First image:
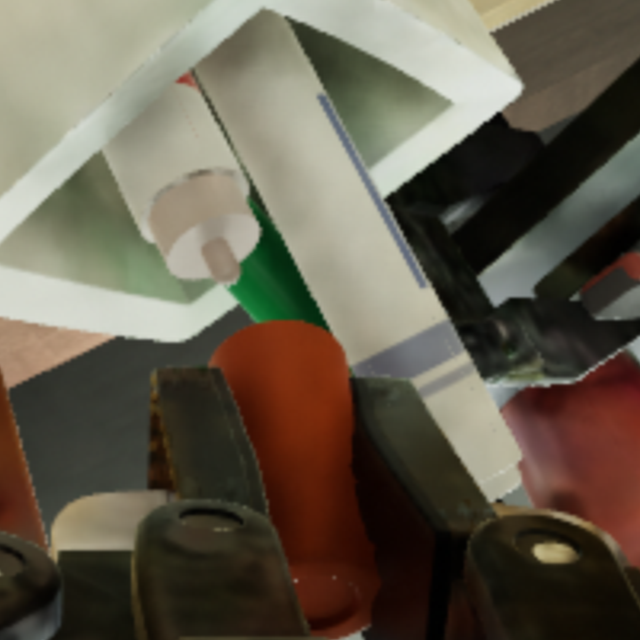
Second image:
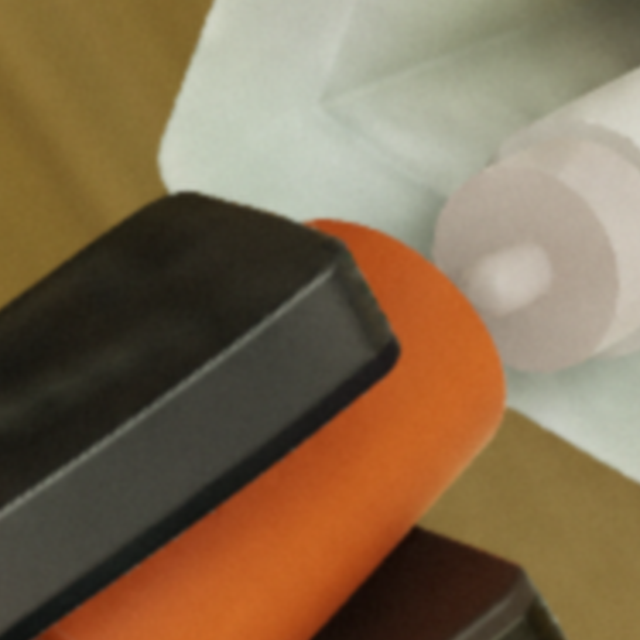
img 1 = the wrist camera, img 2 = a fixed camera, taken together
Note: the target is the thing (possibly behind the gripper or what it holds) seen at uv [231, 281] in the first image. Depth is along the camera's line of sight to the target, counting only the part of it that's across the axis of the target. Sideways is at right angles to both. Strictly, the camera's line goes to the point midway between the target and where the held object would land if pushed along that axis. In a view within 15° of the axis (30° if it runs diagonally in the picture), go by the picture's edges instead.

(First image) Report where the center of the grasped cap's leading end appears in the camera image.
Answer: [276, 368]
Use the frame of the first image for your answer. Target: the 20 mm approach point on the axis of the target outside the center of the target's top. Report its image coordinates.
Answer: [306, 427]
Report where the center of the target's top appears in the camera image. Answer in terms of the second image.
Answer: [481, 292]
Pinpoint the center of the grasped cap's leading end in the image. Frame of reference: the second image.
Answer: [382, 337]
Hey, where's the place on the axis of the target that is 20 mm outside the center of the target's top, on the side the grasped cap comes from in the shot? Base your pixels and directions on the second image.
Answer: [323, 364]
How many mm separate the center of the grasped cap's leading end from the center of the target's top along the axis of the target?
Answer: 12.3 mm
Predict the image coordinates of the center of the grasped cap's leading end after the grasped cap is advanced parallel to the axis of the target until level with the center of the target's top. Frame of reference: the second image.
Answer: [477, 293]
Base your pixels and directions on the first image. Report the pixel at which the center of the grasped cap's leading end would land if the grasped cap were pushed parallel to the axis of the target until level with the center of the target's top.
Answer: [231, 281]
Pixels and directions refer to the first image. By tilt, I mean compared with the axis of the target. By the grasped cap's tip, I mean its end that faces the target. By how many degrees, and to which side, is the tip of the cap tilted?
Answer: 12.4° to the right
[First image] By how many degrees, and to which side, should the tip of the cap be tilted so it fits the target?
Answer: 12.4° to the left
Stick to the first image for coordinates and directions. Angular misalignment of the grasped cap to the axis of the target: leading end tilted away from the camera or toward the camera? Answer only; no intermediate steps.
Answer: away
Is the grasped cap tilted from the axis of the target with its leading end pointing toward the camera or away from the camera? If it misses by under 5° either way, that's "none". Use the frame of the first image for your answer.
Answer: away
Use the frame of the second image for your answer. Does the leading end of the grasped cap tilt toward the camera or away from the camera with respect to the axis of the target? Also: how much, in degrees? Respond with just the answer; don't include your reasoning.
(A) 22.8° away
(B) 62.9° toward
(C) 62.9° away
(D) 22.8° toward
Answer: D
